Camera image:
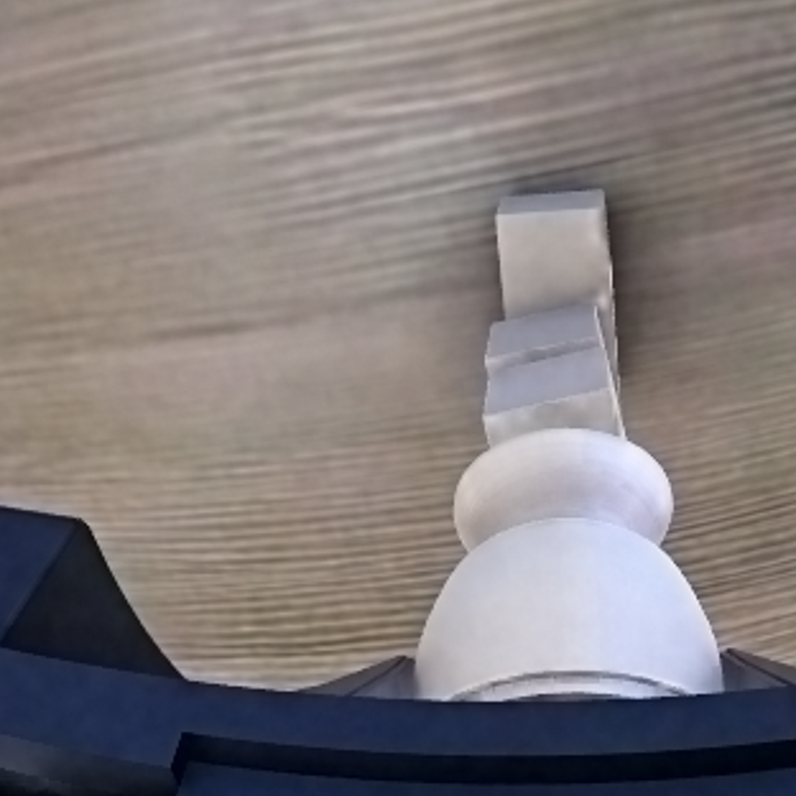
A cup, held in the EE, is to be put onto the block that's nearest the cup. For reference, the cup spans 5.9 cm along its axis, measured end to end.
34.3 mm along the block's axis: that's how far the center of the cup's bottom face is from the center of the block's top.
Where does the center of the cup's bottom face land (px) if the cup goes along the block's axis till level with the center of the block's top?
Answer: (559, 433)

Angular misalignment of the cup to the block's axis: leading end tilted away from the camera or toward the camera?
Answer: toward

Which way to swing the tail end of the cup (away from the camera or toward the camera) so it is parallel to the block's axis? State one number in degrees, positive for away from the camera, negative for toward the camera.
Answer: -15

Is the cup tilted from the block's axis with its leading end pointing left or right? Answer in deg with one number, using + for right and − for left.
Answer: 1

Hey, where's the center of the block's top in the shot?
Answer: (560, 462)

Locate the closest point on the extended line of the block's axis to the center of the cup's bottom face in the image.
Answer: (564, 539)

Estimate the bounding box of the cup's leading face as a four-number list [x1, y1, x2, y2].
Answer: [455, 426, 671, 576]

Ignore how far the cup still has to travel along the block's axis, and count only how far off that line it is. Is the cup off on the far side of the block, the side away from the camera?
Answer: No

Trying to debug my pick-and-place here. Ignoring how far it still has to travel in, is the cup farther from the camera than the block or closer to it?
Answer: Closer

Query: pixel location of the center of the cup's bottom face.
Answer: (563, 507)
